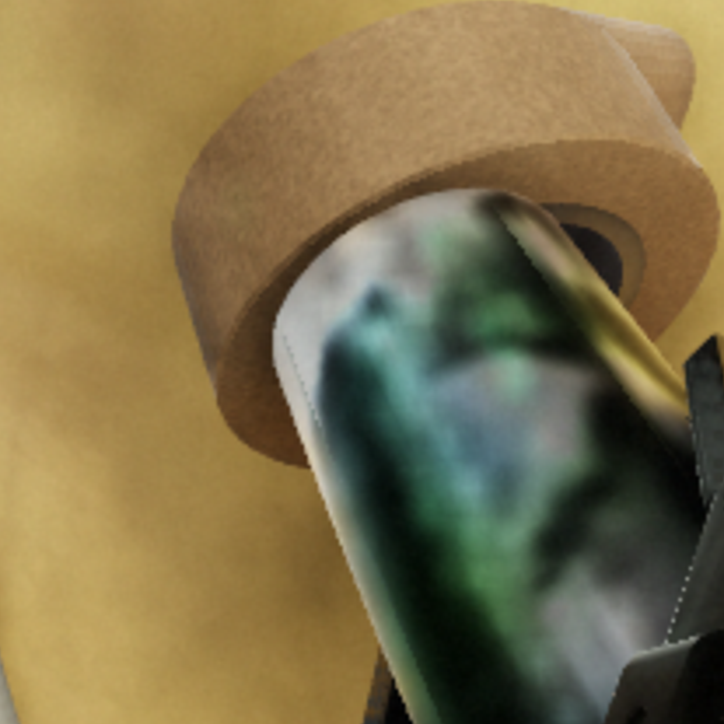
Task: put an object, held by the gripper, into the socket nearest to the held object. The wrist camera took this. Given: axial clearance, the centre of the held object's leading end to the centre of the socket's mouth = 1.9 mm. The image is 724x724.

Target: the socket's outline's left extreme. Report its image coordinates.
(336, 392)
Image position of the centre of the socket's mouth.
(480, 328)
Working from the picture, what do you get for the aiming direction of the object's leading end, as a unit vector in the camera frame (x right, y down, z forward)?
[-0.47, -0.70, 0.54]
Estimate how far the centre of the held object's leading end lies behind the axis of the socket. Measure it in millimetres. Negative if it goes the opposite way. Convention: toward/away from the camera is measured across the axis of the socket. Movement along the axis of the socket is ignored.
-25
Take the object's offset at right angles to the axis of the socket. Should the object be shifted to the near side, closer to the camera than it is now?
No
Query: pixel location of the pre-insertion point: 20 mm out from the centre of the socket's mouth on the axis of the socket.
(522, 418)
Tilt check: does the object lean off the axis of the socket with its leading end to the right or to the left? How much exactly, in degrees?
Left, 4°
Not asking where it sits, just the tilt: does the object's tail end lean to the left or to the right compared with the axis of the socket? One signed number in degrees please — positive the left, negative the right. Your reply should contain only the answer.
-4
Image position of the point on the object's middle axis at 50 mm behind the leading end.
(552, 541)
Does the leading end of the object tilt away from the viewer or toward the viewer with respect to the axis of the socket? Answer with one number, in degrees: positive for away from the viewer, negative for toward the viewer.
1
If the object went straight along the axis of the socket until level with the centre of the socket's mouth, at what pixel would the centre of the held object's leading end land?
(408, 279)
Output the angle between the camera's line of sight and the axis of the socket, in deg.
60°
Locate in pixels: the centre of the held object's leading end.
(412, 288)
